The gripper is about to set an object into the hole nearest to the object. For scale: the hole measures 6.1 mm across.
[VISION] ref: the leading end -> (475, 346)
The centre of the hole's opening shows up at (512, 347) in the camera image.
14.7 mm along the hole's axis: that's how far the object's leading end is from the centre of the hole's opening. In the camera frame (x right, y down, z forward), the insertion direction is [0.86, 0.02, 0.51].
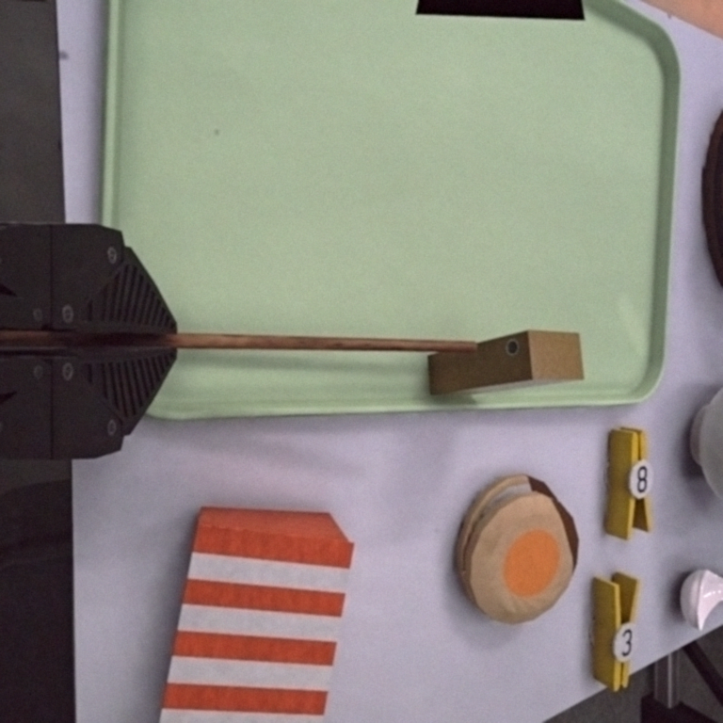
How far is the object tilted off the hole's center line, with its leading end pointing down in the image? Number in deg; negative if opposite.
-1.0

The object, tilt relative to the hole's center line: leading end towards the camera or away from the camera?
Towards

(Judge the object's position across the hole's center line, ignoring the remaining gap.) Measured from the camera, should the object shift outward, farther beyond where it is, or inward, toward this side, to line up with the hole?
Inward

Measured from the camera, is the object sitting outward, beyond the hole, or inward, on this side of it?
Outward

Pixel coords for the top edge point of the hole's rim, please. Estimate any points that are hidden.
(512, 340)

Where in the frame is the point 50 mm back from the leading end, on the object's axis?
(369, 344)

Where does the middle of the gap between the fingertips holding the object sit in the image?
(139, 340)

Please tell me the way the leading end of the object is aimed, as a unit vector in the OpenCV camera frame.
[0.95, 0.01, 0.30]

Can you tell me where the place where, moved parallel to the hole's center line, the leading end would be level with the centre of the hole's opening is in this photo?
(499, 347)

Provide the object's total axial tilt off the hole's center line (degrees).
12.9 deg
